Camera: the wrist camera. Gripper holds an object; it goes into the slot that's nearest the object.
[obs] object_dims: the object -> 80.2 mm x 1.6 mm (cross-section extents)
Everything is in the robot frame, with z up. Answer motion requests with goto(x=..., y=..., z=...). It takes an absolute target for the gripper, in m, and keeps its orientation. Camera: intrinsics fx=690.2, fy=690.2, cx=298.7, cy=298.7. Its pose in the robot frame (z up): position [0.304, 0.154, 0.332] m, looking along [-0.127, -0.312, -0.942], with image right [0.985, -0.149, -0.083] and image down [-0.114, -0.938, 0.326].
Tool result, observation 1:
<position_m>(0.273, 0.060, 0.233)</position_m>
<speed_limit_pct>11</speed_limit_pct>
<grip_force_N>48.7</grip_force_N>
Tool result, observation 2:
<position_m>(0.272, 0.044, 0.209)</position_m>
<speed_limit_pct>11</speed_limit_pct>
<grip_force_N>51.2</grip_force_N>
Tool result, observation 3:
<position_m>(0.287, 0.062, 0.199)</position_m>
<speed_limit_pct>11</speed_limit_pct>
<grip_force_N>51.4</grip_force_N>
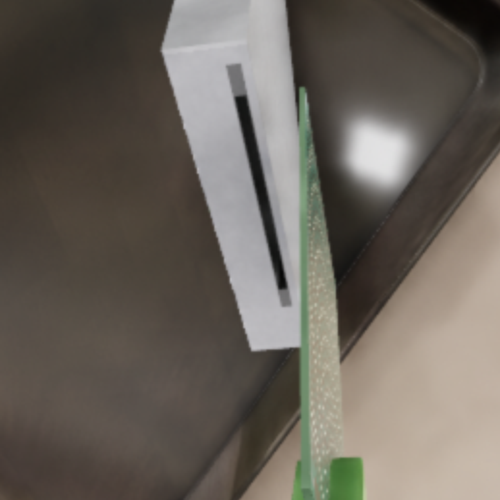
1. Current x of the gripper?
0.287

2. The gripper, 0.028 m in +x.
goto(x=0.315, y=0.062, z=0.199)

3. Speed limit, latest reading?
11%

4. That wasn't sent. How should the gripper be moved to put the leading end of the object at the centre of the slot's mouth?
goto(x=0.268, y=0.062, z=0.193)
